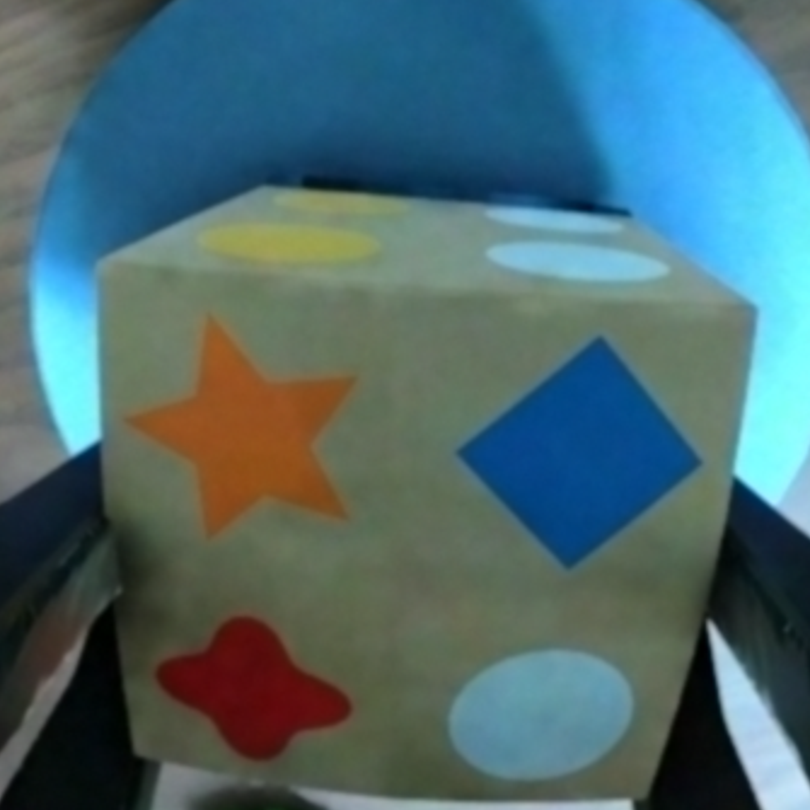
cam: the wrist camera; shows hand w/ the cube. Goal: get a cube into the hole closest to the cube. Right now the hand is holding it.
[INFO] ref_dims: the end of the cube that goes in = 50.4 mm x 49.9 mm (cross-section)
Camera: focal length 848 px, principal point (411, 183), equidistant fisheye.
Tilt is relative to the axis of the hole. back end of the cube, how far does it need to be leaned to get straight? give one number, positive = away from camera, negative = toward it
+6°

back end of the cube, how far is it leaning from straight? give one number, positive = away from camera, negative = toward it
-6°

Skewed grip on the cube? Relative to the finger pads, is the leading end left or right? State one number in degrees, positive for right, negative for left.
2

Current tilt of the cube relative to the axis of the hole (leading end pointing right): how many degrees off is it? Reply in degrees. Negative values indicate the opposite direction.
0

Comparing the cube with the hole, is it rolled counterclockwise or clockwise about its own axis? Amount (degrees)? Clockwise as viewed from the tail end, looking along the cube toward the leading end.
counterclockwise, 1 degree

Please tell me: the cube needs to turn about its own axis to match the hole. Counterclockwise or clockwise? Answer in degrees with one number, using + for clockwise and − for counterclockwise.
1

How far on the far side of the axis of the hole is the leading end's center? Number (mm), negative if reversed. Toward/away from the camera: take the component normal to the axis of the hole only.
-0.6
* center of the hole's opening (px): (431, 364)
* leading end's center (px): (429, 382)
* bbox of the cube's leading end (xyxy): [247, 182, 633, 551]
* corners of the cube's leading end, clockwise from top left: (259, 182), (633, 215), (582, 551), (247, 519)
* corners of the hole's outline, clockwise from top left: (264, 166), (638, 207), (575, 525), (250, 490)
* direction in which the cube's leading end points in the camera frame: [0.05, -0.11, 0.99]
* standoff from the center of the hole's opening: 7.1 mm
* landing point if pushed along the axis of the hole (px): (431, 360)
